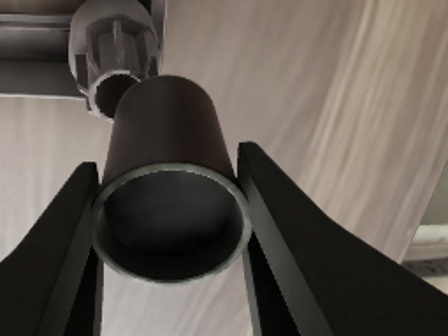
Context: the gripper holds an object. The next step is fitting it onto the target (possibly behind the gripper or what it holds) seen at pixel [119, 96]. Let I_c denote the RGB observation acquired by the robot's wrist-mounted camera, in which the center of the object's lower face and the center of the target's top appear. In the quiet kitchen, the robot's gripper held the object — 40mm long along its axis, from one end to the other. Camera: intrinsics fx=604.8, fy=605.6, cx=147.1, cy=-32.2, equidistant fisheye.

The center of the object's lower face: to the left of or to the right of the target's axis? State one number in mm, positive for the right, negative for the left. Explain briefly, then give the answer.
Leading end at (165,117), target at (119,96)
Gap along the axis ≈ 3.9 mm
Pushed straight on, it lands at (163,109)
Its miss has a component of 40.2 px to the right
Scale that way ≈ 4.38 px/mm
Offset = 40.2 / 4.38 = 9.2 mm
Answer: 9.2
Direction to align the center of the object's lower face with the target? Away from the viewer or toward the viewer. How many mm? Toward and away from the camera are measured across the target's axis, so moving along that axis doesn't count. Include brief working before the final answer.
Leading end at (165,117), target at (119,96)
Gap along the axis ≈ 3.9 mm
Pushed straight on, it lands at (163,109)
Its miss has a component of 21.2 px away from the viewer
Scale that way ≈ 3.84 px/mm
Offset = 21.2 / 3.84 = 5.5 mm
Answer: 5.5 mm toward
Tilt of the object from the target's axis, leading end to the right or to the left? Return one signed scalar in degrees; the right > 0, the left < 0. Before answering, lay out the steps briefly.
Leading end at (165,117)
30 mm back along its center line: (169,196)
If it were straight, that would be at (187,195)
The difference has a component of 18.1 px to the left
At about 5.53 px/mm, that's 18.1 / 5.53 = 3.3 mm
Its rear end leans asin(3.3 / 30) = 6° that way, so its leading end points to the right
Answer: 6
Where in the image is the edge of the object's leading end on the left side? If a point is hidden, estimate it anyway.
(116,124)
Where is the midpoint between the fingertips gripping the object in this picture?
(167,176)
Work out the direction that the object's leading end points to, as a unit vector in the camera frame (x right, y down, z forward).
[0.00, -0.26, 0.97]
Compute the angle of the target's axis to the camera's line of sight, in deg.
27
